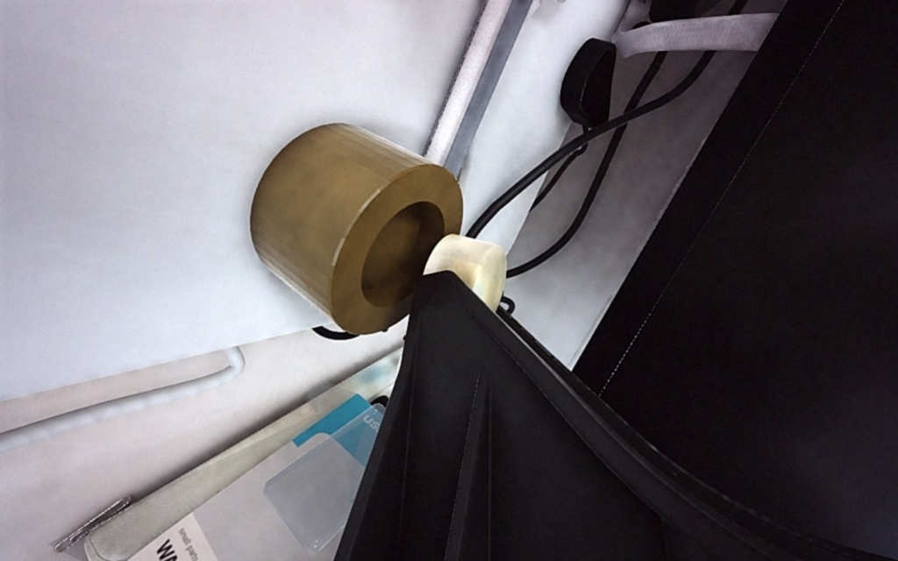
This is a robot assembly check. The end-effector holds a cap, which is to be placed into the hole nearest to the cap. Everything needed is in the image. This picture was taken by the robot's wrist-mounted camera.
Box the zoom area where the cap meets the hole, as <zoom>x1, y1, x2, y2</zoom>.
<zoom>290, 160, 530, 400</zoom>
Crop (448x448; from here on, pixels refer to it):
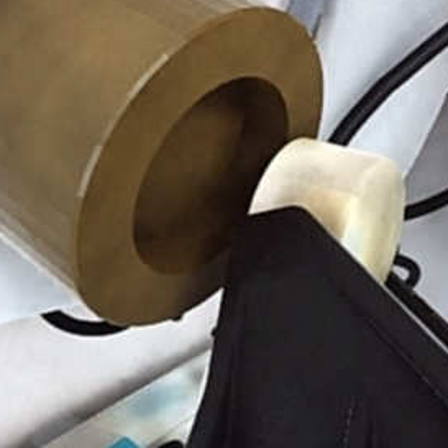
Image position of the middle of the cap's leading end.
[286, 220]
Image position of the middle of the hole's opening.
[217, 179]
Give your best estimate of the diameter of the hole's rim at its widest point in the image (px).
223
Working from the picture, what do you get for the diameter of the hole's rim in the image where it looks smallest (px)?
118
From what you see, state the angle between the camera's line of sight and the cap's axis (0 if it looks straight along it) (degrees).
65
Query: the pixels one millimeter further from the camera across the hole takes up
3.4
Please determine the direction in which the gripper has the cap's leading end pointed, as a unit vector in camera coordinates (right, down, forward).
[-0.88, -0.26, 0.41]
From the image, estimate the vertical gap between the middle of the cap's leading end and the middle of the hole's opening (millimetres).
5
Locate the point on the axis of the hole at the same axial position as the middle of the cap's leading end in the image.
[242, 196]
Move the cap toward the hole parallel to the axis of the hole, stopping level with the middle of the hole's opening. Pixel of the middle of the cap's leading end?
[263, 206]
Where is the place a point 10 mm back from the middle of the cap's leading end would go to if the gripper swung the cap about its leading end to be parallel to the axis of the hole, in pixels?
[330, 248]
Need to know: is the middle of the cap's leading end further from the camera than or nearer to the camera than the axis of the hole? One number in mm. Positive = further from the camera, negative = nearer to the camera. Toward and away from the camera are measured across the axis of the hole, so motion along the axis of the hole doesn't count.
18
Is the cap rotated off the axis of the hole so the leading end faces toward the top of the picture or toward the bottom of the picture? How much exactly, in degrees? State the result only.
14 degrees down
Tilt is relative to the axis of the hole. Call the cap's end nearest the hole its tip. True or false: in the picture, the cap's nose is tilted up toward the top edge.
False
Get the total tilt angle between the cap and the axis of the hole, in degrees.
14
